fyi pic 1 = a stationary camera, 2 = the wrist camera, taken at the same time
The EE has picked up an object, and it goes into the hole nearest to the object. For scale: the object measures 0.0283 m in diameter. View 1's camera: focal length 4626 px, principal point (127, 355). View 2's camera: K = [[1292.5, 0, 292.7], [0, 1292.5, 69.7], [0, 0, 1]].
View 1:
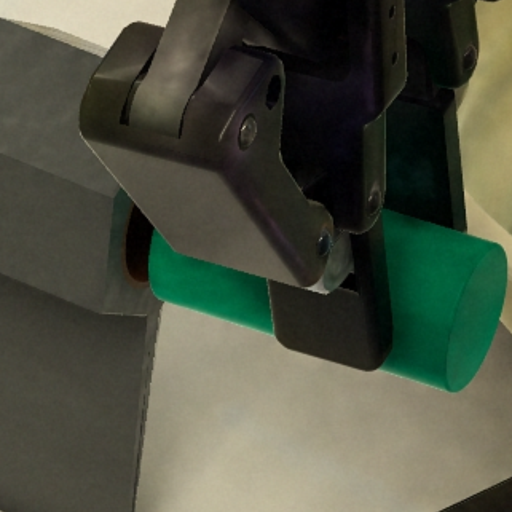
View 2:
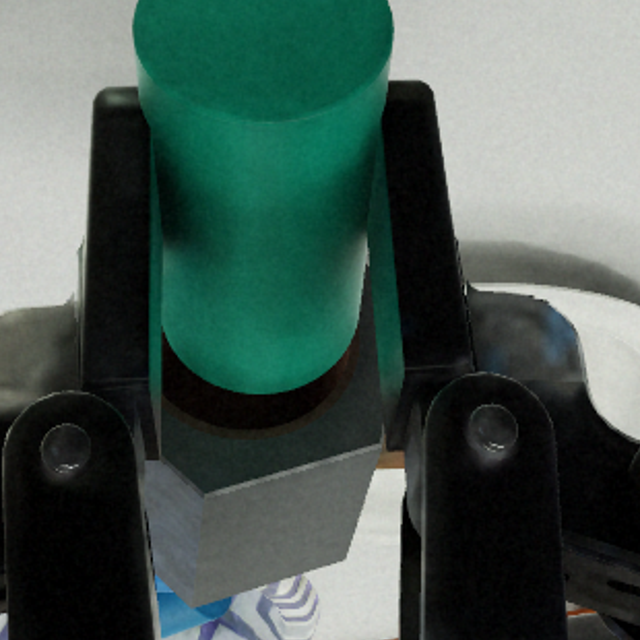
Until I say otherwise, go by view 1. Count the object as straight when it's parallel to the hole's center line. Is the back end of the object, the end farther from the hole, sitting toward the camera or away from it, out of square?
Away from it
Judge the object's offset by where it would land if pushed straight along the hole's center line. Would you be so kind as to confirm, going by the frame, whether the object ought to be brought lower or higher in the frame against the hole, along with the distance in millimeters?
Higher, 3 mm
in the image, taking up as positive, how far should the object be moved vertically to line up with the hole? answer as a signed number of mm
+3 mm
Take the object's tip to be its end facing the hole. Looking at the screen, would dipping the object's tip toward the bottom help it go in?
No
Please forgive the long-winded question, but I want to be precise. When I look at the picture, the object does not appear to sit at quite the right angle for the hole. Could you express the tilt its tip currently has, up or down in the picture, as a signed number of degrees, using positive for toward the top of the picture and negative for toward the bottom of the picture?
-4°
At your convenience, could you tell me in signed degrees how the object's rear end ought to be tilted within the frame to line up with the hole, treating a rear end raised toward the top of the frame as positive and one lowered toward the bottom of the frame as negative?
-4°
